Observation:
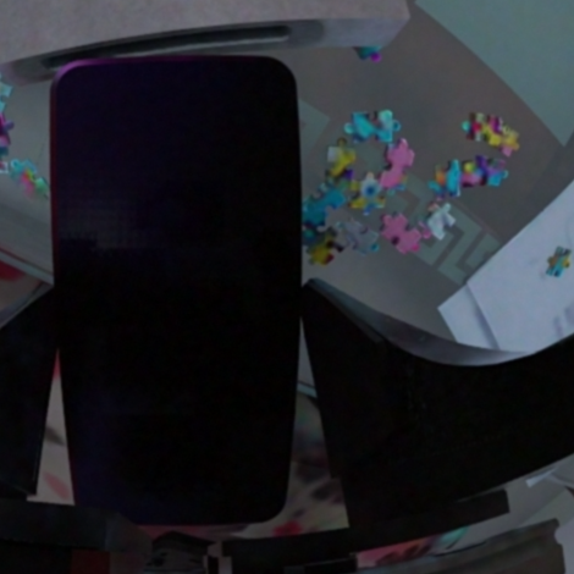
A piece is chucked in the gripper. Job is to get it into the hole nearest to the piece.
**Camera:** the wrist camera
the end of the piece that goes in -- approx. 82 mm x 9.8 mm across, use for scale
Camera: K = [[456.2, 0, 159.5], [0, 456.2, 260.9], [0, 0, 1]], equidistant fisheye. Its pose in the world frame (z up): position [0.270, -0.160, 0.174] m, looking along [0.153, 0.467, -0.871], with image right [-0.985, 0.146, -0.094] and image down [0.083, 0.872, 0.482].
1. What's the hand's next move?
Swing the piece's rear end 4° right and 4° to the near side, pivoting on its leading end. Turn it 7° counterclockwise, as seen from its rear end. Move the piece 0.0026 m left and 0.0013 m to the near side. Then slide it straight in.
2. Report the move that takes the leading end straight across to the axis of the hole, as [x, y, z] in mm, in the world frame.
[2.4, -0.7, 1.4]
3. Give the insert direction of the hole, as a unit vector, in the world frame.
[0.00, -0.90, -0.44]
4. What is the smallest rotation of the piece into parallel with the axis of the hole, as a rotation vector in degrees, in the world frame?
[3, -2, 4]
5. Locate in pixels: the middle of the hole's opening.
(164, 45)
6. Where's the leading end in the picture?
(173, 57)
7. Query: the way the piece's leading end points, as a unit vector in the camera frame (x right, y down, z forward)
[-0.02, -0.99, -0.10]
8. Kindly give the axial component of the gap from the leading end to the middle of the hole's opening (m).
0.0042 m
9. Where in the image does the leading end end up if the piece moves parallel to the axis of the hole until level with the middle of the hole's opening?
(172, 45)
